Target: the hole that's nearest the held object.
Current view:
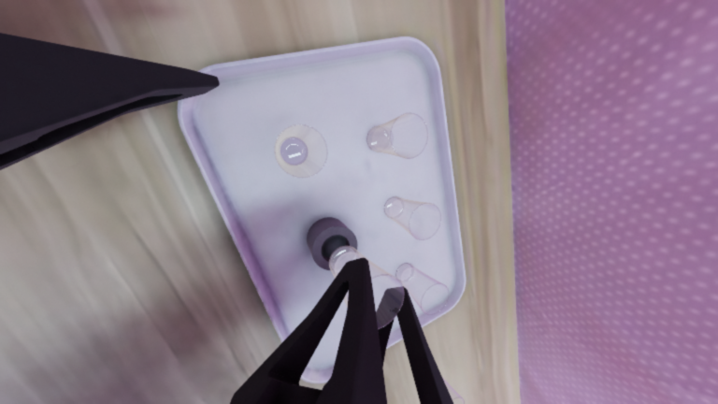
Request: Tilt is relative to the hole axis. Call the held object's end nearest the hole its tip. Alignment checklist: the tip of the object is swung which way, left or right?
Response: left
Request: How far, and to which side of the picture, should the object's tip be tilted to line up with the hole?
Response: 2° to the right
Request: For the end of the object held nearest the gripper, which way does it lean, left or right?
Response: right
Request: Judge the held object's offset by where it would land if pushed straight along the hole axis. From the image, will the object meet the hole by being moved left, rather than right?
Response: No
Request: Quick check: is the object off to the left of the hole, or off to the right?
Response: It's off to the left.
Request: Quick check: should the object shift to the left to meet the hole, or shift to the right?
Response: It should shift to the right.
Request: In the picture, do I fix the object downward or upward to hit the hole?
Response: Fix it downward in the picture.
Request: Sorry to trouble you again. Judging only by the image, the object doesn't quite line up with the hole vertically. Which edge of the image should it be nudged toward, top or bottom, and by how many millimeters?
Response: Bottom, 2.7 mm
